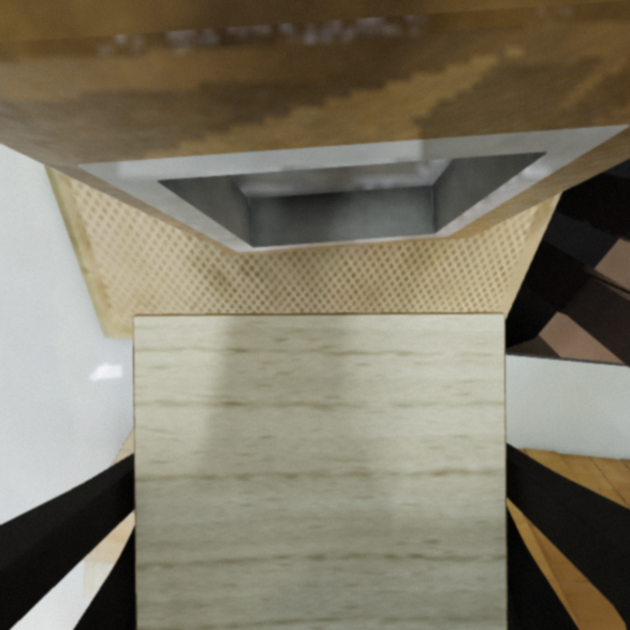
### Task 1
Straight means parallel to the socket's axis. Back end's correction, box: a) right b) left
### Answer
a
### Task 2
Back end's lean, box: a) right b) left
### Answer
b
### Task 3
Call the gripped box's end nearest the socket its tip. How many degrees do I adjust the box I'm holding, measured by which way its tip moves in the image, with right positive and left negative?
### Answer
-4°
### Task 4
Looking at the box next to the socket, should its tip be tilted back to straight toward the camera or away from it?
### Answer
Its tip should be tilted back toward the camera.
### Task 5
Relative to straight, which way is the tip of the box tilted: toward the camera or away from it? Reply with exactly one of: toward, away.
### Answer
away
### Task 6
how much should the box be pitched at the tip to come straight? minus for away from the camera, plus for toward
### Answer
+6°
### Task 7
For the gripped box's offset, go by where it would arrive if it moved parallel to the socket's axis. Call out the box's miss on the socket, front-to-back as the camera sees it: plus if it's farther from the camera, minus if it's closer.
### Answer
-3 mm
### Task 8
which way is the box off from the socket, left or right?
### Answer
left
